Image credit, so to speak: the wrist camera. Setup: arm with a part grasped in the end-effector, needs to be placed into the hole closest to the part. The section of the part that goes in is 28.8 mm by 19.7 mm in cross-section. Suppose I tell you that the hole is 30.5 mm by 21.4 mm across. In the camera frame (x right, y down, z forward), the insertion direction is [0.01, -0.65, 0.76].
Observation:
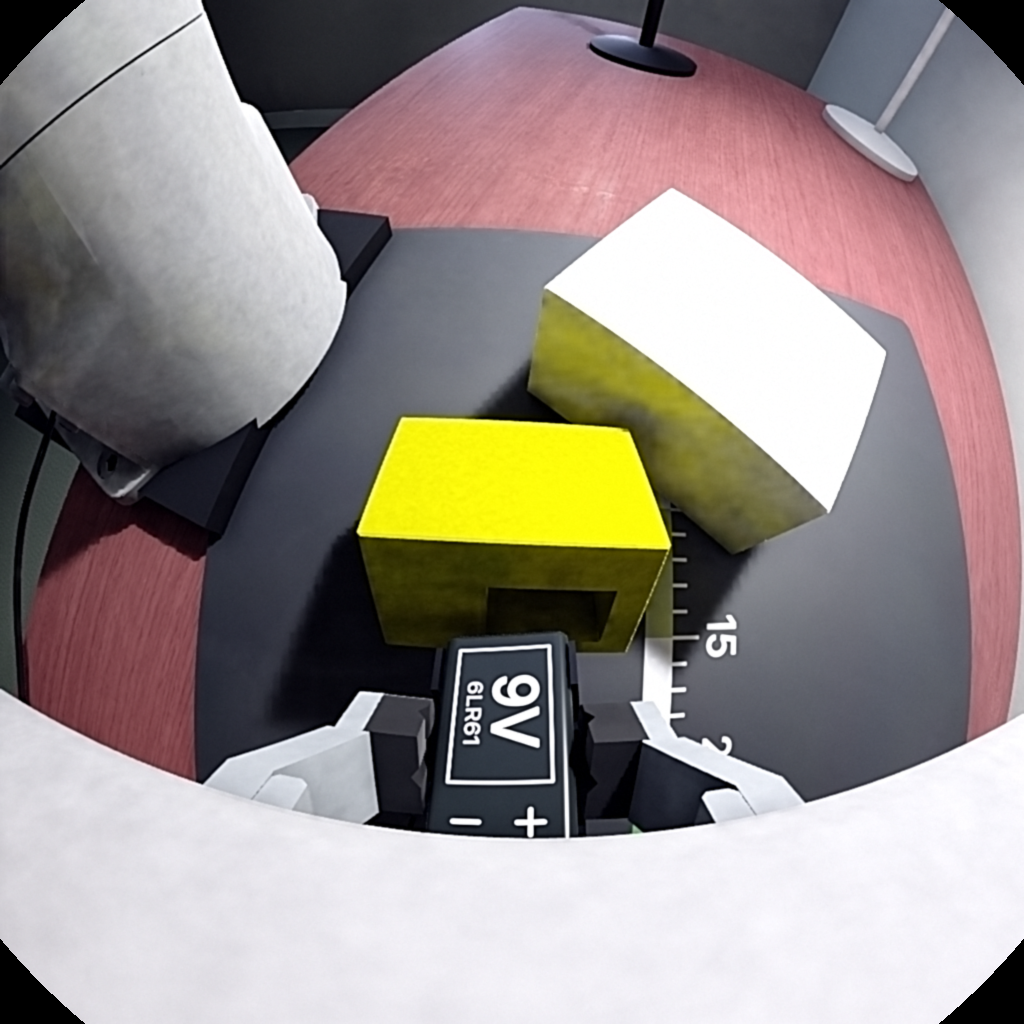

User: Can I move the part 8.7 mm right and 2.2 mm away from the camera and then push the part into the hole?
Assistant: No. Turn the part 11° clockwise, as seen from its rear end. Then make that move, and push it straight in.

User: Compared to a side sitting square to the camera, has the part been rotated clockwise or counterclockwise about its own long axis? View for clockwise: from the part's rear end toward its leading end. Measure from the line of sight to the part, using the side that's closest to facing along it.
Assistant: counterclockwise
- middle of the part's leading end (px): [511, 652]
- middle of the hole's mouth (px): [547, 617]
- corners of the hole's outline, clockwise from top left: [486, 587], [617, 591], [599, 641], [485, 639]
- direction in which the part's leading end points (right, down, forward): [0.02, -0.65, 0.76]
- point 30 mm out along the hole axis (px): [553, 730]

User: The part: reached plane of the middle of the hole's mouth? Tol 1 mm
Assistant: no
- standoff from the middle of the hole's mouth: 11.3 mm
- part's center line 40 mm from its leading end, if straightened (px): [510, 827]
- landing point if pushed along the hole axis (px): [512, 613]
